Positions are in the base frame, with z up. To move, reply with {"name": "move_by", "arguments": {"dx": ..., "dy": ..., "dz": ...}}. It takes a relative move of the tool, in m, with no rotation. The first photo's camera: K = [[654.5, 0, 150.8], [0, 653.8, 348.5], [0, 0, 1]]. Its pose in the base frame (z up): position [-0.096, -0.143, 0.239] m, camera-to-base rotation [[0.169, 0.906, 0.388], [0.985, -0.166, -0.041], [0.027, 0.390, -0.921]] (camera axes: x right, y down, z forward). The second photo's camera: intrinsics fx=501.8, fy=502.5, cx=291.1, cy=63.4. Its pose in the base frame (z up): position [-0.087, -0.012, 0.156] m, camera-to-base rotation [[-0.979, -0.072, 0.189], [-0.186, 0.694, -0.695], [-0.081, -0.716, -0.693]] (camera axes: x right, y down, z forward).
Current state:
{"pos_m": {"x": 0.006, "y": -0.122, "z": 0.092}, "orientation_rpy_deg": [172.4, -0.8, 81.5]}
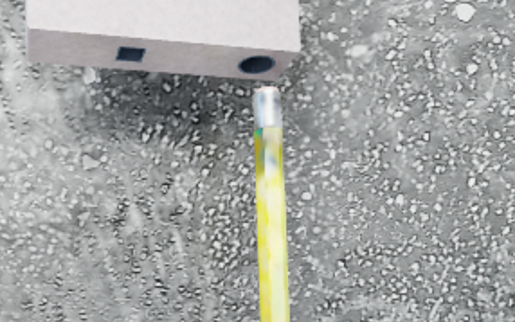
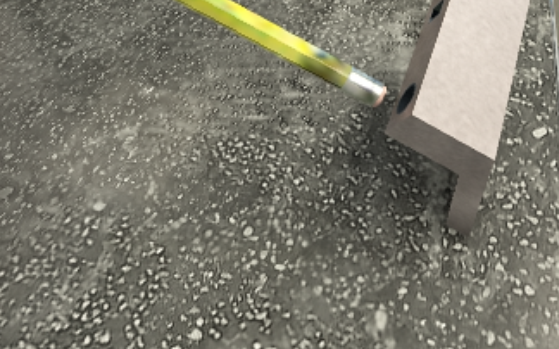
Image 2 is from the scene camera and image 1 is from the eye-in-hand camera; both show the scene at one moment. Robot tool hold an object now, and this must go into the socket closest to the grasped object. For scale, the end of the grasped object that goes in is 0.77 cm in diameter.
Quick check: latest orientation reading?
[172.4, -0.8, 81.5]

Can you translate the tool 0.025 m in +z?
{"name": "move_by", "arguments": {"dx": 0.000, "dy": 0.000, "dz": 0.025}}

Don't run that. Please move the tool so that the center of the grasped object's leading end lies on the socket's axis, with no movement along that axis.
{"name": "move_by", "arguments": {"dx": -0.001, "dy": -0.002, "dz": 0.001}}
